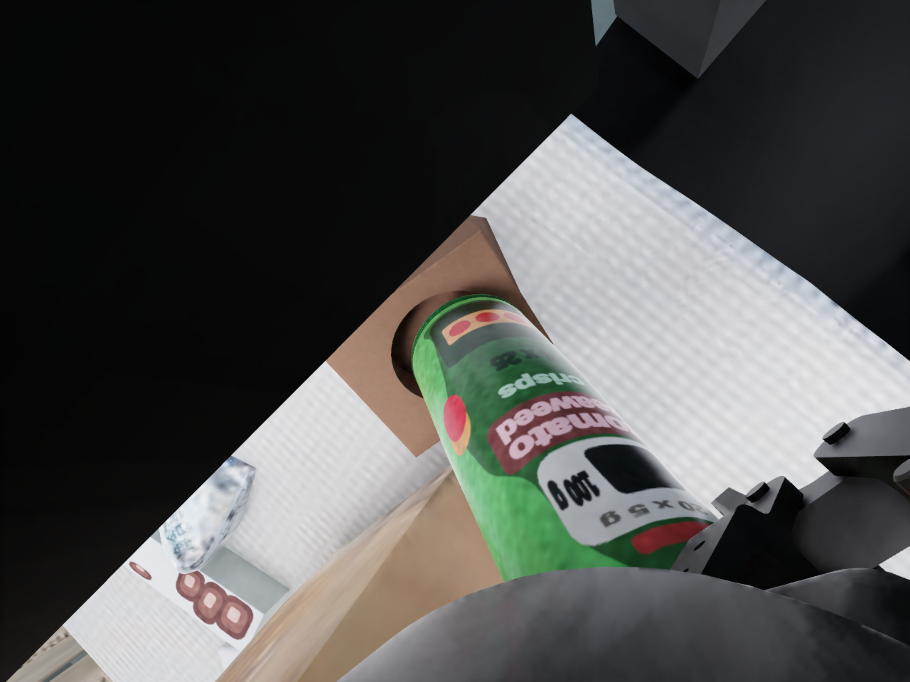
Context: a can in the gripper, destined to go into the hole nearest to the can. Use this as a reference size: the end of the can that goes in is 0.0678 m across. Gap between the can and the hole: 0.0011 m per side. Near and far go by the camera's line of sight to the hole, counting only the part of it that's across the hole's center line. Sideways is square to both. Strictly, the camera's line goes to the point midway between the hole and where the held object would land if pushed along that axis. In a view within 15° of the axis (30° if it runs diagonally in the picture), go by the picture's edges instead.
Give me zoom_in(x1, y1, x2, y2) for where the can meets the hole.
zoom_in(320, 150, 720, 550)
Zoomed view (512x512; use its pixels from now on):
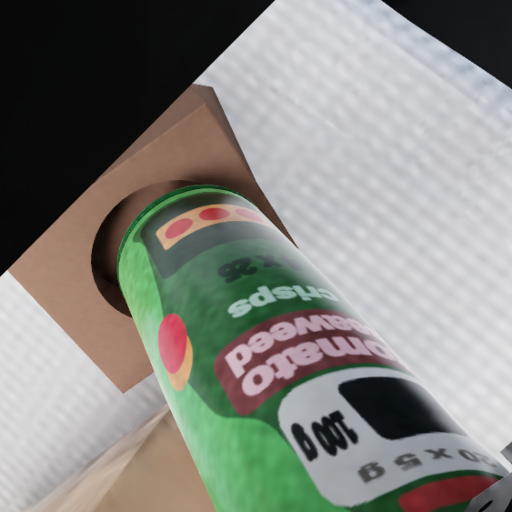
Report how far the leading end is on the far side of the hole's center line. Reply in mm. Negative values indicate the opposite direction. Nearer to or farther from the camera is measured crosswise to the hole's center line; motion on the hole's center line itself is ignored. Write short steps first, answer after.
Leading end at x=194, y=257, hole at x=169, y=254
Gap along the axis ≈ 13.4 mm
Pushed straight in, it lands at x=185, y=244
Its miss has a component of 0.1 px toward the camera
Scale that way ≈ 1.98 px/mm
Offset = 0.1 / 1.98 = 0.1 mm
Final answer: -0.1
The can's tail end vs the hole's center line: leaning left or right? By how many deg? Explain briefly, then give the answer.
Leading end at x=194, y=257
50 mm back along its center line: x=232, y=316
If it were straight, that would be at x=231, y=316
The difference has a component of 1.0 px right
At about 2.77 px/mm, that's 1.0 / 2.77 = 0.4 mm
Its tail end leans asin(0.4 / 50) = 0° that way
Final answer: 0°
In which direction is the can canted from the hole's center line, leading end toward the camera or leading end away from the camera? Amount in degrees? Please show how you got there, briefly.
Leading end at x=194, y=257
50 mm back along its center line: x=232, y=316
If it were straight, that would be at x=231, y=316
The difference has a component of 0.6 px away from the camera
At about 2.26 px/mm, that's 0.6 / 2.26 = 0.3 mm
Its tail end leans asin(0.3 / 50) = 0° that way
Final answer: 0°
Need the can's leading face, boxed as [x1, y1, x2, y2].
[116, 183, 268, 325]
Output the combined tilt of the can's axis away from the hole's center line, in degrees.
1°
